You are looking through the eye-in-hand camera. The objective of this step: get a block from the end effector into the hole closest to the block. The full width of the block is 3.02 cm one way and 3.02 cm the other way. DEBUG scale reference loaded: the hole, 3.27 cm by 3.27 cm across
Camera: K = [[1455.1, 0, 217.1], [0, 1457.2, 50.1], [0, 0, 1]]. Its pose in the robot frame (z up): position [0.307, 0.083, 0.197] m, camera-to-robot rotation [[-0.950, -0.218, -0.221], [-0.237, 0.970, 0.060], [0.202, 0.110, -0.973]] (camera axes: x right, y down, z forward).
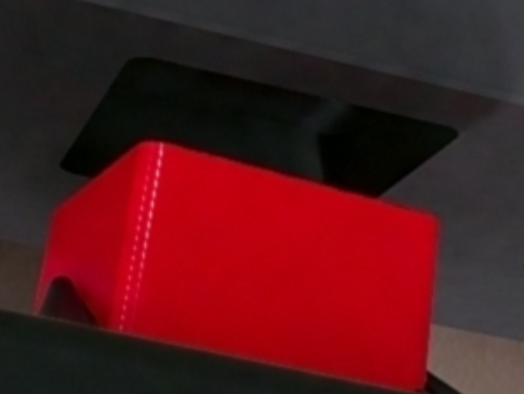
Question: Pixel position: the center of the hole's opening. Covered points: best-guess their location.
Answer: [246, 151]
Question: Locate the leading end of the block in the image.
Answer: [236, 214]
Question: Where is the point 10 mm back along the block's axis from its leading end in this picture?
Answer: [222, 313]
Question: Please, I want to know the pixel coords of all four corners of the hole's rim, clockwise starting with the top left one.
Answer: [131, 52], [467, 130], [336, 228], [55, 170]
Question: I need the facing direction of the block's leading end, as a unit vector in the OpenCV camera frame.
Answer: [0.14, -0.91, 0.39]
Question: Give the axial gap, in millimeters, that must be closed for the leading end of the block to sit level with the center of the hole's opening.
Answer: 7 mm
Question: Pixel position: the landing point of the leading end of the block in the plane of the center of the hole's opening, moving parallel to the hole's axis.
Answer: [243, 151]
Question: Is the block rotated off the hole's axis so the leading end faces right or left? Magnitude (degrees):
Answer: 2° right
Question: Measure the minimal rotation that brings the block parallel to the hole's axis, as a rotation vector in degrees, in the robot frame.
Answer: [3, -1, 1]
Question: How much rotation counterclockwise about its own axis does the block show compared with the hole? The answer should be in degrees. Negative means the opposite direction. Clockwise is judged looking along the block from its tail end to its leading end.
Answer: -5
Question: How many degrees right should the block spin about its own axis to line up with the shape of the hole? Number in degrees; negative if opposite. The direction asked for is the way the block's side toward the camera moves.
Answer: -5
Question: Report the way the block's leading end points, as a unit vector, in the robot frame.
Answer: [-0.02, -0.89, -0.45]
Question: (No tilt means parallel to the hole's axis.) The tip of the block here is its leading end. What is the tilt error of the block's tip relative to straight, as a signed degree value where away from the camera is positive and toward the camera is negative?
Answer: -3°
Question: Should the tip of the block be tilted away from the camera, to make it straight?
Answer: Yes
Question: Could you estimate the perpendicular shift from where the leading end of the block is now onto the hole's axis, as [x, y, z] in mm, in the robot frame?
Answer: [-0.4, 0.0, 0.1]
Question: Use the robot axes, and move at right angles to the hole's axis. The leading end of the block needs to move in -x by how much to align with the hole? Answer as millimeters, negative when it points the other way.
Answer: 0
